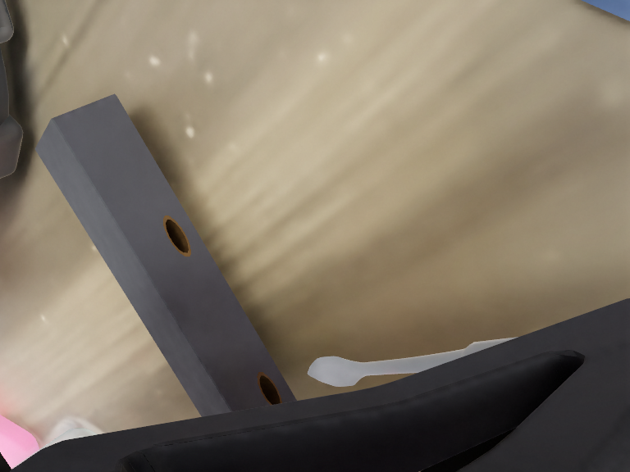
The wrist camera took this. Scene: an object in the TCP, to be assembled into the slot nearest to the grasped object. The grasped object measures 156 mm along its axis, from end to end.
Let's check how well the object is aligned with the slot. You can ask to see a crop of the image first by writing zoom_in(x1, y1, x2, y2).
zoom_in(200, 260, 390, 450)
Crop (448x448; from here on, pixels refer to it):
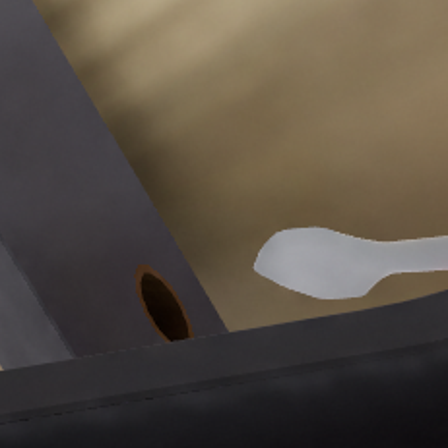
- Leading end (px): (255, 268)
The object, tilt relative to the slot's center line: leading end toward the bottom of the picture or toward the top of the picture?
Down
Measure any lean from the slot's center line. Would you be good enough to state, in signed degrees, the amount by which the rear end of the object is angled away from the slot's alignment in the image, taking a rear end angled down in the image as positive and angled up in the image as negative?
-4°
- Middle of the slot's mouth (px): (164, 310)
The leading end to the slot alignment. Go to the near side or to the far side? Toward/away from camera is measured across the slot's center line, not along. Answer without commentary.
Far side
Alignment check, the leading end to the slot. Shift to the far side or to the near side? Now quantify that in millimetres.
3.4 mm to the far side
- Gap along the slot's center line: 22.9 mm
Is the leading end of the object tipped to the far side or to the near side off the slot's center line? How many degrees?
1 degree to the far side
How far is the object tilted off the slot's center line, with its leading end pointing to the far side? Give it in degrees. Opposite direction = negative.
1
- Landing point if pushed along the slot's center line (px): (141, 263)
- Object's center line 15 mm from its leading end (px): (346, 260)
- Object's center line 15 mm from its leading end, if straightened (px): (348, 273)
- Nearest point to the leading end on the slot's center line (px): (281, 321)
